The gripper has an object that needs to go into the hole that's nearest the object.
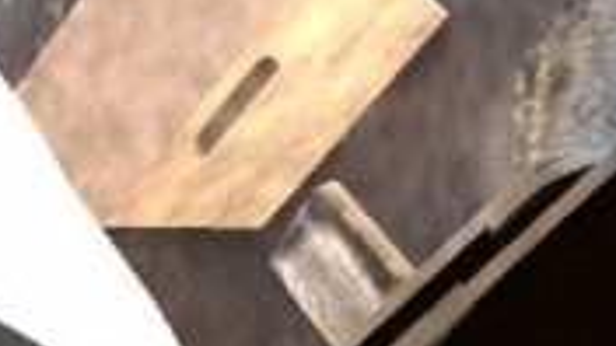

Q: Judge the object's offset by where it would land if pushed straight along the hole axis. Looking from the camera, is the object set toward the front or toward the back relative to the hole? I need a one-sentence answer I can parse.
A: It is set toward the back.
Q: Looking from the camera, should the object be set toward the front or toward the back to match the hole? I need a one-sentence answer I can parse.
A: It should be set toward the front.
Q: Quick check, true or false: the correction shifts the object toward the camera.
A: True
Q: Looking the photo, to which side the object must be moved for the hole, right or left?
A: Right
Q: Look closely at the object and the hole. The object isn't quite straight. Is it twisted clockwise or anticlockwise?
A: anticlockwise
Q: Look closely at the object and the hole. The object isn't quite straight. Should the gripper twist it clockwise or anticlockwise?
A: clockwise
